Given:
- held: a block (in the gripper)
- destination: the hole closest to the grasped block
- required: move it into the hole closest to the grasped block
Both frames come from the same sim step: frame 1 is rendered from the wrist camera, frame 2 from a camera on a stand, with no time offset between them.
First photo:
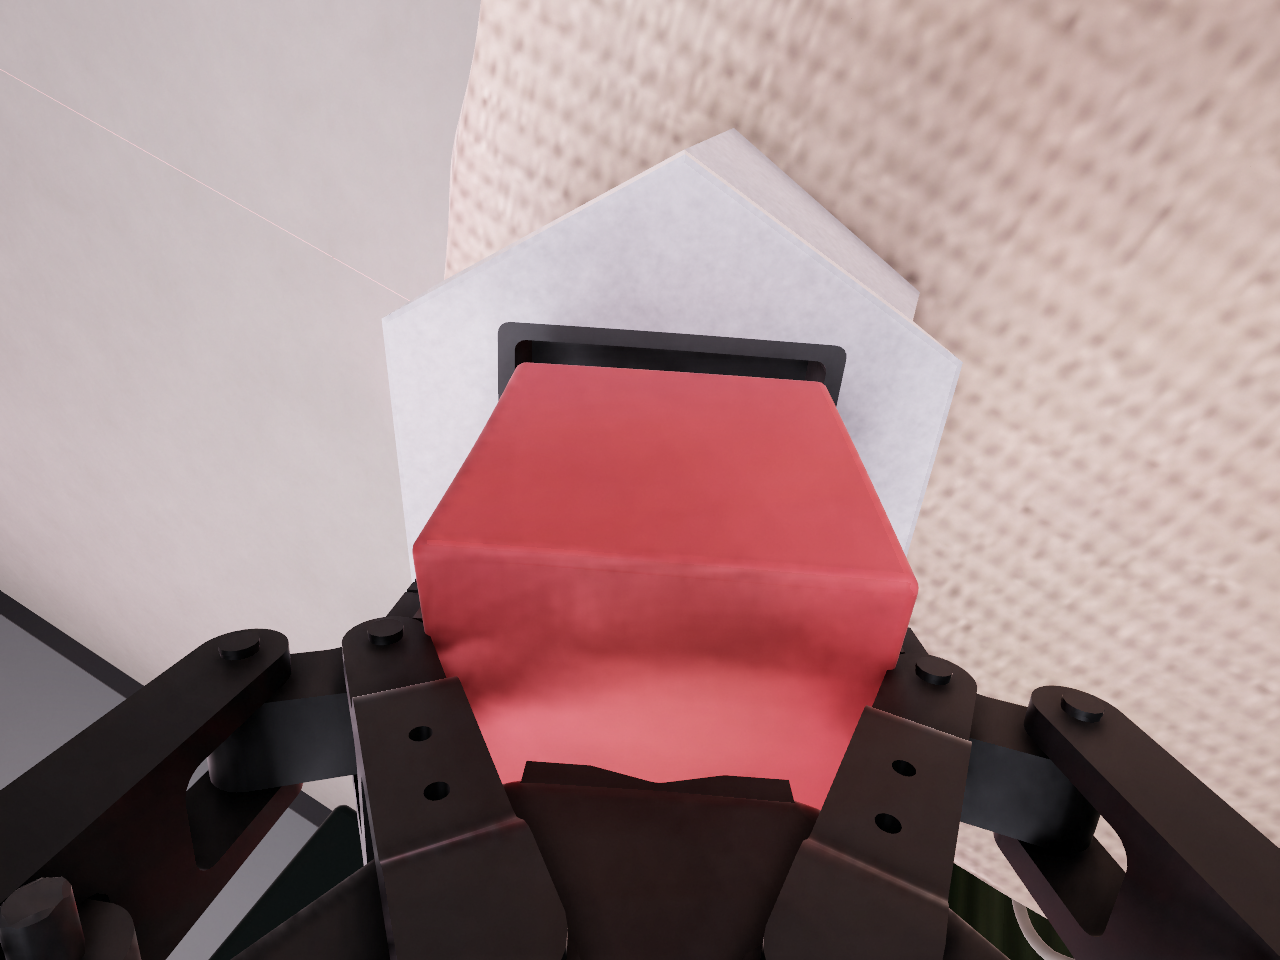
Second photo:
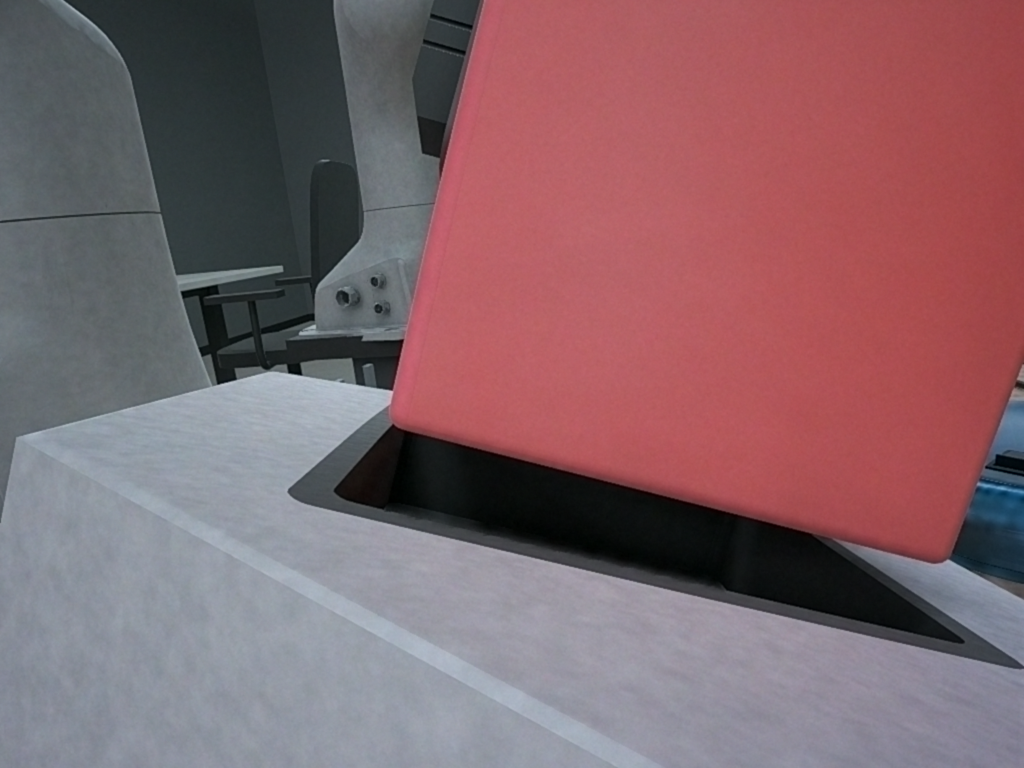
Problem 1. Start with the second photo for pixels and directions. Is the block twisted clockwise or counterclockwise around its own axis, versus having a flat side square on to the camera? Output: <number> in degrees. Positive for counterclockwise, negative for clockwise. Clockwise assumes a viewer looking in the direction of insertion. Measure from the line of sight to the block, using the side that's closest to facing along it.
13
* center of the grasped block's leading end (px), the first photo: (659,500)

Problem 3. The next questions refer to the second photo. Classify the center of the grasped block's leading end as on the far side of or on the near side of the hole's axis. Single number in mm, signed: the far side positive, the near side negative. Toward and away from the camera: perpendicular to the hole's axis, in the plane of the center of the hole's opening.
1.9

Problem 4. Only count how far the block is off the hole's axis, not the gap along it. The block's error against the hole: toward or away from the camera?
Away
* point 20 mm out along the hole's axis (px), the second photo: (636,373)
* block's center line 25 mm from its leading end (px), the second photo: (664,289)

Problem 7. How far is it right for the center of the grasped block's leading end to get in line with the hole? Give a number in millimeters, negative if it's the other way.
-0.3

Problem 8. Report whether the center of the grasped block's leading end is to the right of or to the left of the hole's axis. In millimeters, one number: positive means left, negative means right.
-0.3
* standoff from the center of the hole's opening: 9.5 mm
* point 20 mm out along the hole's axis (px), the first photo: (654,528)
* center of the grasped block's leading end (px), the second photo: (621,433)

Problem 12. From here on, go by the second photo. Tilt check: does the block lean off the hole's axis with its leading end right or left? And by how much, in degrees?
2 degrees left

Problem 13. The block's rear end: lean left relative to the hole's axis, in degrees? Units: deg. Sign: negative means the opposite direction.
-2
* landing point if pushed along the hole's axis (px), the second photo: (607,487)

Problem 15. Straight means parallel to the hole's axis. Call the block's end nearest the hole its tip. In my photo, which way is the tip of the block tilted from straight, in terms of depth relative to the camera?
Away from the camera
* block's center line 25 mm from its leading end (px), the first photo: (656,561)
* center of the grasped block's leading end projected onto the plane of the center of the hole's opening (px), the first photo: (660,483)
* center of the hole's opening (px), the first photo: (657,489)
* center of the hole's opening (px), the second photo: (605,489)
